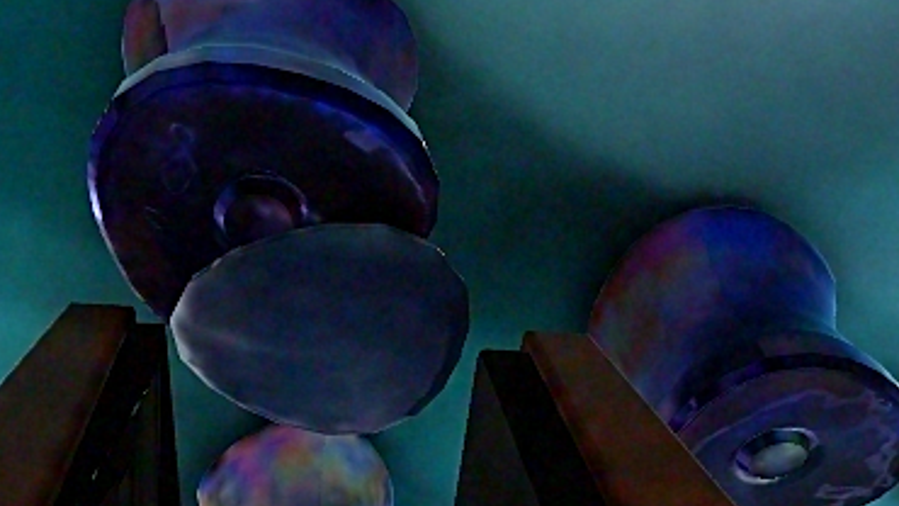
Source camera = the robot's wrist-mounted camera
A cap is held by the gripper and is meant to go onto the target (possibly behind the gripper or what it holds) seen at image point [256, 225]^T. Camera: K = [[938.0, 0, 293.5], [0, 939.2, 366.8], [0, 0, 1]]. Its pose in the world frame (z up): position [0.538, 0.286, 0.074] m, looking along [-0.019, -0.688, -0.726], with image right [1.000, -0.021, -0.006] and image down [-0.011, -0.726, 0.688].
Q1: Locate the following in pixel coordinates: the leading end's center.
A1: (326, 330)
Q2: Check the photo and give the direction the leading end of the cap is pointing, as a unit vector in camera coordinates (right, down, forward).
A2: [0.03, -0.74, 0.67]
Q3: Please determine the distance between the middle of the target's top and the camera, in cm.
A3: 6.3 cm
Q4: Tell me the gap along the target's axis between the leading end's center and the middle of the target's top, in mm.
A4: 3.4 mm
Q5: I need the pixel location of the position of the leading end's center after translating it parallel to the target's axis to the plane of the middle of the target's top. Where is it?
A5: (325, 299)
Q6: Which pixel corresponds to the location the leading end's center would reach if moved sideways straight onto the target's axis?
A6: (255, 256)
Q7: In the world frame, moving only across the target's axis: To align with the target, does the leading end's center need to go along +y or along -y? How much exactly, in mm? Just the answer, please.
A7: +y, 6.4 mm
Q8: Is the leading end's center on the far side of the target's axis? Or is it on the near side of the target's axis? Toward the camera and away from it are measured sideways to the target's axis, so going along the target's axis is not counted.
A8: Far side
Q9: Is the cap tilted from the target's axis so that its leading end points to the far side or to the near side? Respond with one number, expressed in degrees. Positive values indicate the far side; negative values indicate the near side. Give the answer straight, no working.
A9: -4.1
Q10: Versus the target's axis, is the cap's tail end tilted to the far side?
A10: Yes
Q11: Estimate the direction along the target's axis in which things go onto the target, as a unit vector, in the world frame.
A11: [0.00, 0.00, -1.00]
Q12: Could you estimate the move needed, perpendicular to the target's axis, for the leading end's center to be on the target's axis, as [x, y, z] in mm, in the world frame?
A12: [-4.6, 6.4, 0.0]
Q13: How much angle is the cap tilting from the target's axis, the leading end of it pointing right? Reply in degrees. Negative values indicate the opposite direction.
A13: 1.3
